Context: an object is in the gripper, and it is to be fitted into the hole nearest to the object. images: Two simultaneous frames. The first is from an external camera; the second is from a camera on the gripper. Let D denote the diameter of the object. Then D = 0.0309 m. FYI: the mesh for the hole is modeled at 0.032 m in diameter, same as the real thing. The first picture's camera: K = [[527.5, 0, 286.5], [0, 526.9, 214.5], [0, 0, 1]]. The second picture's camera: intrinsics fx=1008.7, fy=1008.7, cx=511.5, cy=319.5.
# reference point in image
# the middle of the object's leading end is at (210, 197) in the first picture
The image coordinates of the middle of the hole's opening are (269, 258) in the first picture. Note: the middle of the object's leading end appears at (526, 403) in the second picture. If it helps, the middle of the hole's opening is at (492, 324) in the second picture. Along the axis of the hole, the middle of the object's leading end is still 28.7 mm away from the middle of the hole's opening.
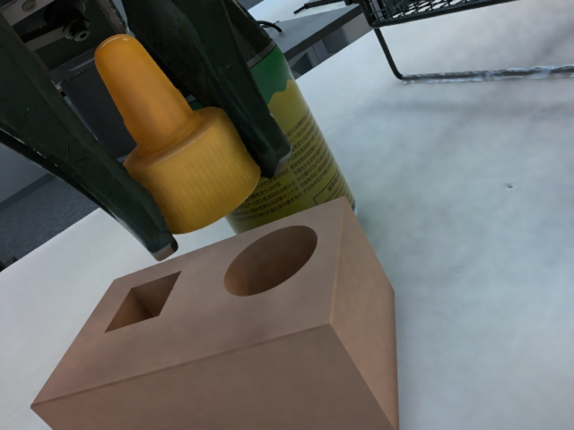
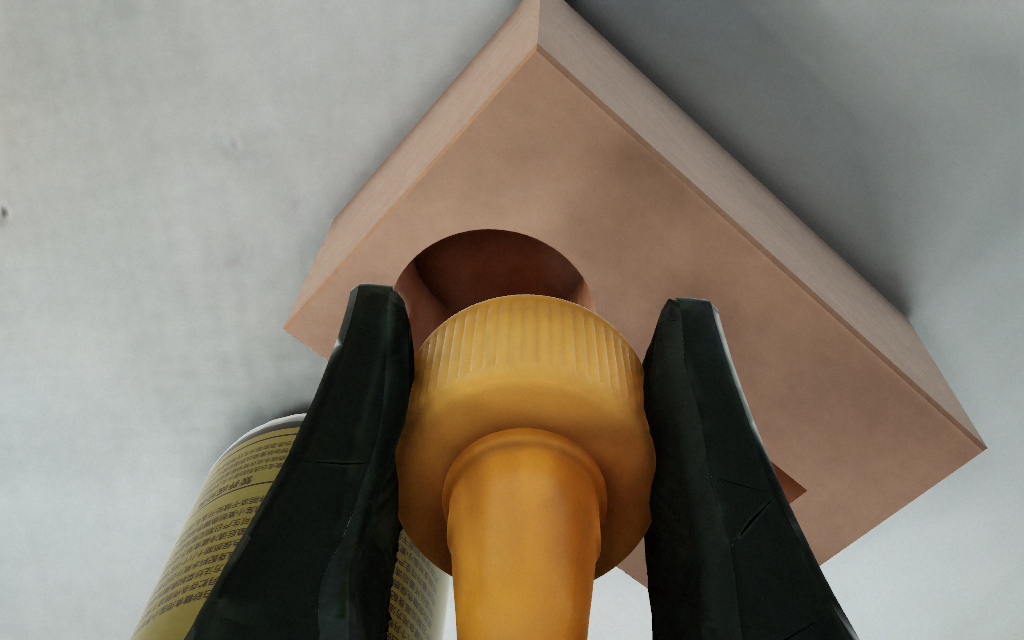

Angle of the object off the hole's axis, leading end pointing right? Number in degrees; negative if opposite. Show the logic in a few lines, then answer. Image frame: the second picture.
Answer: Leading end at (526, 403)
30 mm back along its center line: (523, 556)
If it were straight, that would be at (519, 571)
The difference has a component of 2.8 px right
At about 9.95 px/mm, that's 2.8 / 9.95 = 0.3 mm
Its rear end leans asin(0.3 / 30) = 1° that way, so its leading end points left
Final answer: -1
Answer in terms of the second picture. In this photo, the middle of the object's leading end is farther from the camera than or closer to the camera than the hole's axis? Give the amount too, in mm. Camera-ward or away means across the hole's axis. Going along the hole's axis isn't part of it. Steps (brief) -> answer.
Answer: The second picture: leading end at (526, 403), hole at (492, 324)
The first picture: leading end at (210, 197), hole at (269, 258)
Let g be the gap along the axis, d the offset away from the second picture's camera, and s the offset to the right in the second picture
s ≈ 5.6 mm
In the second picture it looks 9.5 mm out along the axis: 0.5 g + 0.87 d - 0.03 s = 9.5
In the first picture it looks 22.4 mm out along the axis: 0.88 g + 0.46 d - 0.08 s = 22.4
Solving: g = 28.8 mm, d = -5.4 mm
Final answer: closer, 5.4 mm
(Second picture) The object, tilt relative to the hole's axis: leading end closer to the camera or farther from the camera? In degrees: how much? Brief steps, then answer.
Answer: If it were straight, the object would be seen about 34° from end-on
It's seen about 31° from end-on
Its rear end leans 34 - 31 = 3° closer to the camera, so its leading end points farther from the camera
Final answer: farther, 3°
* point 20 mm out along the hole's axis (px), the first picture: (236, 206)
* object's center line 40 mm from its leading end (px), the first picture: (123, 63)
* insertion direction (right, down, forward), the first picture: [0.46, 0.78, 0.42]
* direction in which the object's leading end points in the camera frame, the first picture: [0.44, 0.76, 0.48]
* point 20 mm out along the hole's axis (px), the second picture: (484, 396)
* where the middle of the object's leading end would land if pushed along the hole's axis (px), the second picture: (531, 296)
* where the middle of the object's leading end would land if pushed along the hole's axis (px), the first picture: (261, 275)
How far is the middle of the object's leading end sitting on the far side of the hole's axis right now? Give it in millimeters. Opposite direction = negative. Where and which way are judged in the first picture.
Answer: -6.1
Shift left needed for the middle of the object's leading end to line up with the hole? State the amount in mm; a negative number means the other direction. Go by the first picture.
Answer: -4.8
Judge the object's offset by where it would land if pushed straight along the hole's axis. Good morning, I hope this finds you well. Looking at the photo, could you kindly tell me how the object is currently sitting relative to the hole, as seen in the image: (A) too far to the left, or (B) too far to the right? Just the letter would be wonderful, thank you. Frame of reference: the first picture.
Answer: A
